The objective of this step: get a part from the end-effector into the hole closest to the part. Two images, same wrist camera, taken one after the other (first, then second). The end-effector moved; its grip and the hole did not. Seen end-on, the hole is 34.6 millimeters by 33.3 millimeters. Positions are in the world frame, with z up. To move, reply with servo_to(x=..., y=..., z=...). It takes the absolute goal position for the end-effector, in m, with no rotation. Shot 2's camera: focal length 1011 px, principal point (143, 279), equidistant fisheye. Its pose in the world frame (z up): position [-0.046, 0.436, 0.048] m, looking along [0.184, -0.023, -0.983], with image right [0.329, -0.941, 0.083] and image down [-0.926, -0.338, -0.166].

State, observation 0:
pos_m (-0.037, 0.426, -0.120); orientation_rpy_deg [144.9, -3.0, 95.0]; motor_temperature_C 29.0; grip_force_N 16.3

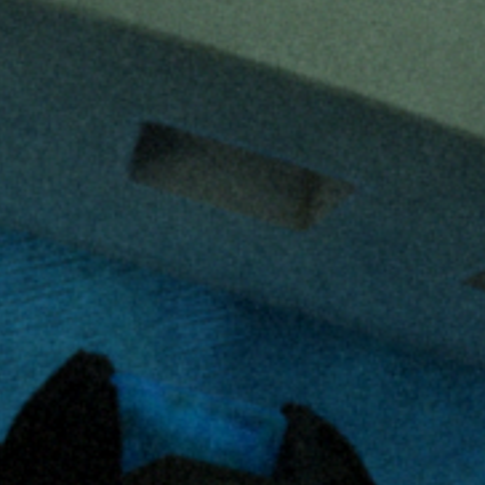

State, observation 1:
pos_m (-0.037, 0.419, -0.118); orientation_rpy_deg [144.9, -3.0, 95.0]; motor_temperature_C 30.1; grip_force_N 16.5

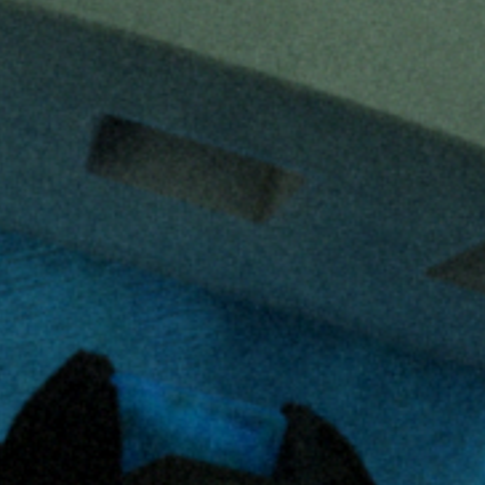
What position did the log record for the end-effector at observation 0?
(-0.037, 0.426, -0.120)
